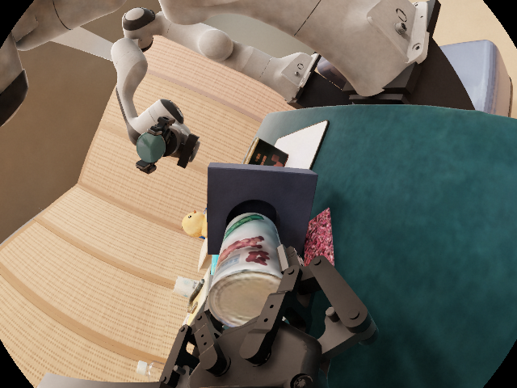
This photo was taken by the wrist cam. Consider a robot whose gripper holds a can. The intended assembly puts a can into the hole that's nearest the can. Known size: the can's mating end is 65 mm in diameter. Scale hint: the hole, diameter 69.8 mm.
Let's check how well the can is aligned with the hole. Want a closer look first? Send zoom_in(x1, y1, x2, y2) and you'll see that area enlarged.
zoom_in(150, 160, 350, 360)
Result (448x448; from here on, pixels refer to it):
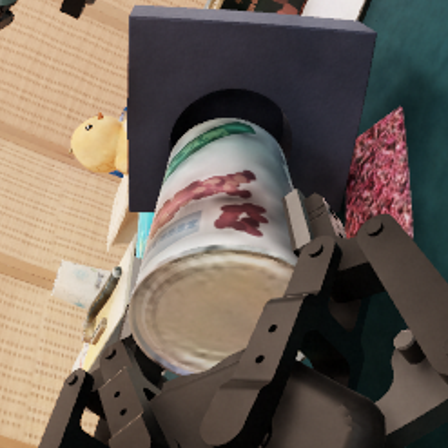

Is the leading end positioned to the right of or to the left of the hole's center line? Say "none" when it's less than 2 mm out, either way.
Left

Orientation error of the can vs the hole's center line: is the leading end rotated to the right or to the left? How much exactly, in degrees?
Right, 5°

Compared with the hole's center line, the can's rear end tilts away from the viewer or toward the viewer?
Toward

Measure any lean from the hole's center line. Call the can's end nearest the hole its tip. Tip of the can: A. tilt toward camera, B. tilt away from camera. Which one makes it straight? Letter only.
A

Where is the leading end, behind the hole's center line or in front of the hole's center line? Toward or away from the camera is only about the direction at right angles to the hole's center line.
Behind

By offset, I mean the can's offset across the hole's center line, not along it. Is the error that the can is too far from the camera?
Yes

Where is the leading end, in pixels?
(227, 174)

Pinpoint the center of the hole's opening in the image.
(231, 146)

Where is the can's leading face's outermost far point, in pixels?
(238, 223)

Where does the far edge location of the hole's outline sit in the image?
(242, 196)

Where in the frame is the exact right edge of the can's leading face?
(286, 162)

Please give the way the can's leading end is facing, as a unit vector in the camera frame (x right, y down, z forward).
[-0.03, -0.25, 0.97]

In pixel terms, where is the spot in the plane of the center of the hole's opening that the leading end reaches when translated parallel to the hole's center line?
(224, 162)
